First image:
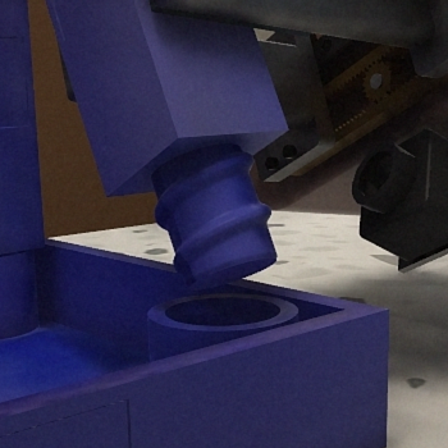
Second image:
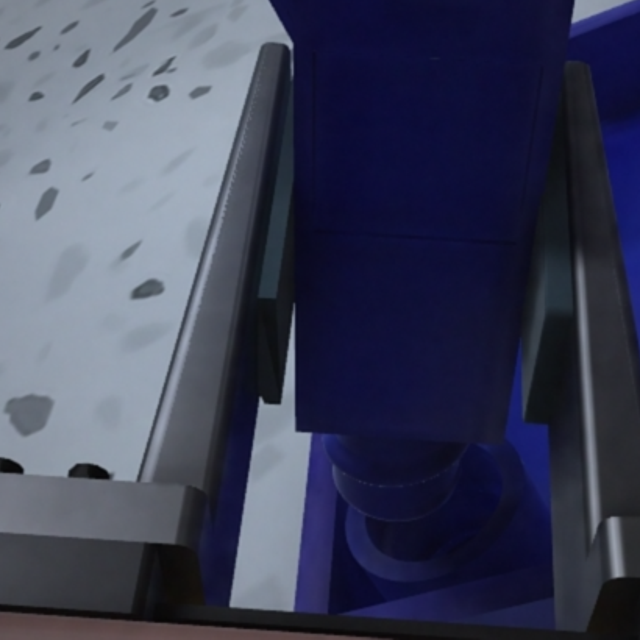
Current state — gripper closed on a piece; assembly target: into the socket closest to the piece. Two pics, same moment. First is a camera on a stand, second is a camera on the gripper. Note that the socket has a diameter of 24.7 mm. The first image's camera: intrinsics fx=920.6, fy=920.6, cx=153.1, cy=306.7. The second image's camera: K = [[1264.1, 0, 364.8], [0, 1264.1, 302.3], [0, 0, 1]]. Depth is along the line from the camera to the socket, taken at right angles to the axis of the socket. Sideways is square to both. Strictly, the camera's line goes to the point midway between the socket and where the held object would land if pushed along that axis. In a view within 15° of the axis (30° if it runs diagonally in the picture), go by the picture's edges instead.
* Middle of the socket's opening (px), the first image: (222, 310)
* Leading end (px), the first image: (232, 274)
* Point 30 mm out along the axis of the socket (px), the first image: (218, 172)
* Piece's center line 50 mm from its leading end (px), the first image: (162, 62)
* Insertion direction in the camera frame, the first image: [0.04, 0.97, 0.24]
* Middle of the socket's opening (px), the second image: (432, 499)
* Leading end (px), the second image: (394, 474)
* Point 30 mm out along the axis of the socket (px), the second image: (356, 381)
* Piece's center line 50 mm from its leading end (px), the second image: (412, 240)
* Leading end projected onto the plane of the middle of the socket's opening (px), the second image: (415, 505)
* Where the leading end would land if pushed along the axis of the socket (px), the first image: (233, 313)
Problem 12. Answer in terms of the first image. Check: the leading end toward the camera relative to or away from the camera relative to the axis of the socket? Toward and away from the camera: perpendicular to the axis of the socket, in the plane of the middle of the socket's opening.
Toward
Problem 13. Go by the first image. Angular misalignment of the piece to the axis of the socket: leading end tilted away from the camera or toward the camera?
Toward
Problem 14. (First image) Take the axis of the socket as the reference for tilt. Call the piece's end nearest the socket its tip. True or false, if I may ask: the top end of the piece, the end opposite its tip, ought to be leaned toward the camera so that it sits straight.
True
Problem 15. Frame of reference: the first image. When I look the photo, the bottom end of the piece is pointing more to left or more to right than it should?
right
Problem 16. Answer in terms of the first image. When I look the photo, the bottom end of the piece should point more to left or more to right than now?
left
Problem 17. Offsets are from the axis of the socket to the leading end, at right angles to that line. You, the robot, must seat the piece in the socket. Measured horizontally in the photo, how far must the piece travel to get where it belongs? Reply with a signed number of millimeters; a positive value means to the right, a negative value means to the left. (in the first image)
-2.3 mm
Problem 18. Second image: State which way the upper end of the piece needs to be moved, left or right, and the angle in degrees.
Left, 24 degrees
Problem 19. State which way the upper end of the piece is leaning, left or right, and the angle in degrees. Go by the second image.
Right, 24 degrees
